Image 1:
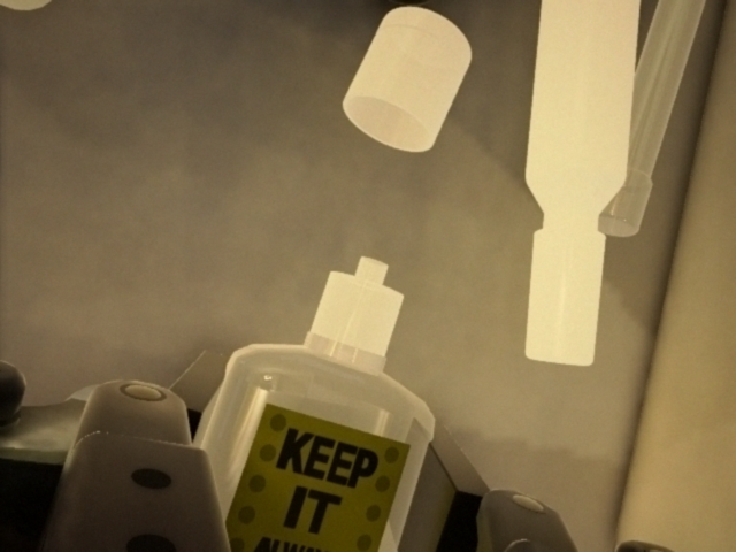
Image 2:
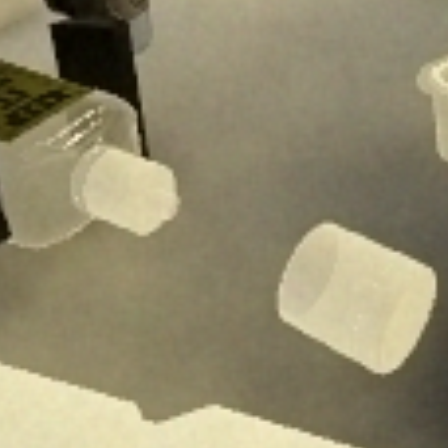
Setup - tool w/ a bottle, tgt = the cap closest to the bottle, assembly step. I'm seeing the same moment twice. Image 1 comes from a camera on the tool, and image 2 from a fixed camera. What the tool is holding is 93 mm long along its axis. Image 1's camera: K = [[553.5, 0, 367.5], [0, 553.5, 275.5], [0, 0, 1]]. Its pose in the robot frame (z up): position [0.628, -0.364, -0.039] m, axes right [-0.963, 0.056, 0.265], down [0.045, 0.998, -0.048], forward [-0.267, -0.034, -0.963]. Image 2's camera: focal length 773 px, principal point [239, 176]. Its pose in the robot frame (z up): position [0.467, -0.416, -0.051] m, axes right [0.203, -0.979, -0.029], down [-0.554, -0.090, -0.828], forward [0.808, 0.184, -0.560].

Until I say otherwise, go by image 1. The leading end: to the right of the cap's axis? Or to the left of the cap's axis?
Right

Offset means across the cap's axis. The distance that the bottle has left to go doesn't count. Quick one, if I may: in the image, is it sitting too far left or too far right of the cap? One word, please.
right

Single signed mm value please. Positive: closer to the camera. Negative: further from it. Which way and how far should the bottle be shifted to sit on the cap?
-6.2

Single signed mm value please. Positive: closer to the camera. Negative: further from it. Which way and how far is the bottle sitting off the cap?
6.2

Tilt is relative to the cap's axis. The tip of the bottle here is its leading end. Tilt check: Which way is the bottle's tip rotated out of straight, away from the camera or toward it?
The tip is rotated 2° toward the camera.

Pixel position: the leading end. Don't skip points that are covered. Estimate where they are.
[374, 261]

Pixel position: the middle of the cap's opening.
[387, 124]

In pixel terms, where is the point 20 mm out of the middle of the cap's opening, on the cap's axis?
[351, 201]

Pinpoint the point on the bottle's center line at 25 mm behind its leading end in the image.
[336, 377]

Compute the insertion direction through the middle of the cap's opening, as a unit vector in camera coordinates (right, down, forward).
[0.41, -0.90, 0.16]

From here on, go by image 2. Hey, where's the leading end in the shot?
[170, 207]

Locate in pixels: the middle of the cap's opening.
[311, 273]

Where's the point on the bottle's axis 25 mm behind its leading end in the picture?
[85, 174]

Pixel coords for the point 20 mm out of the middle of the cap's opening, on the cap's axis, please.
[237, 236]

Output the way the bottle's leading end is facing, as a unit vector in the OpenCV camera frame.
[0.83, 0.28, -0.48]

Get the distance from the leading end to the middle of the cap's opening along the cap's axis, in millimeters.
31.2

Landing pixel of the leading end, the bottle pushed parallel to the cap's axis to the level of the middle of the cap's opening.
[285, 265]

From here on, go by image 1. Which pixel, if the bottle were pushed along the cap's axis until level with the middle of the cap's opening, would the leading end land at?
[433, 132]
